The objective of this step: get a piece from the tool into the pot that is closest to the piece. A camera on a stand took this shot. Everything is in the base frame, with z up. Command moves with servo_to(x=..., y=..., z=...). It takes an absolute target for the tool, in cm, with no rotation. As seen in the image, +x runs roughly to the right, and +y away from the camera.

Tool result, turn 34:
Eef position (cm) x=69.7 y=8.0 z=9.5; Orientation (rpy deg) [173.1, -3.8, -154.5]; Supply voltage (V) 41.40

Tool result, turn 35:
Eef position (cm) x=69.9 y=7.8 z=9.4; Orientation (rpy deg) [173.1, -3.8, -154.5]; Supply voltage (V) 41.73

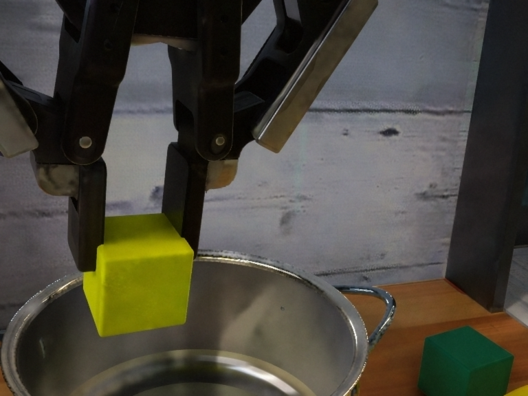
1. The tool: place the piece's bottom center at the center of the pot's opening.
servo_to(x=71.9, y=8.5, z=8.2)

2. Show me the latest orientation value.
[173.1, -3.8, -154.5]

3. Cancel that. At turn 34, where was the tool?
x=69.7 y=8.0 z=9.5

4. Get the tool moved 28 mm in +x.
servo_to(x=72.7, y=7.8, z=9.4)
